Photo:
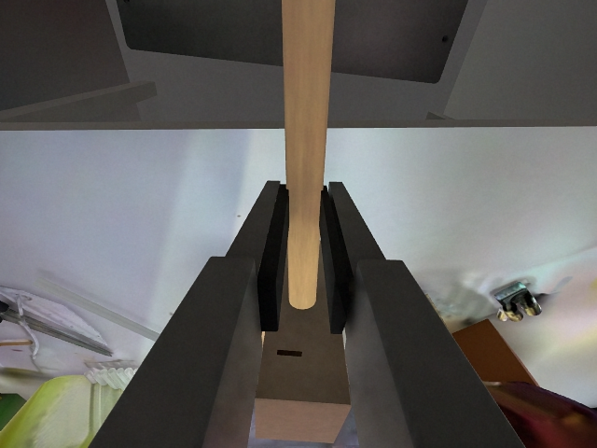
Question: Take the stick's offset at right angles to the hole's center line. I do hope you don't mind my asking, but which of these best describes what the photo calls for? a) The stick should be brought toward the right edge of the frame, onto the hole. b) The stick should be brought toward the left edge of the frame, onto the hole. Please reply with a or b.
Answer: b
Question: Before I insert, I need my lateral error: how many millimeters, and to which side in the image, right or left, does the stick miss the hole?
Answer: 2.5 mm, right
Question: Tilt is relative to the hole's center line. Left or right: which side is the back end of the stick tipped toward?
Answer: Left
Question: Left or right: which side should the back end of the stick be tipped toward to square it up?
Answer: Right
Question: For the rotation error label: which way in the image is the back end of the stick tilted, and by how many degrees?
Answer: Left, 5.0°
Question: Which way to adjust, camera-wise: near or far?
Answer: Near.
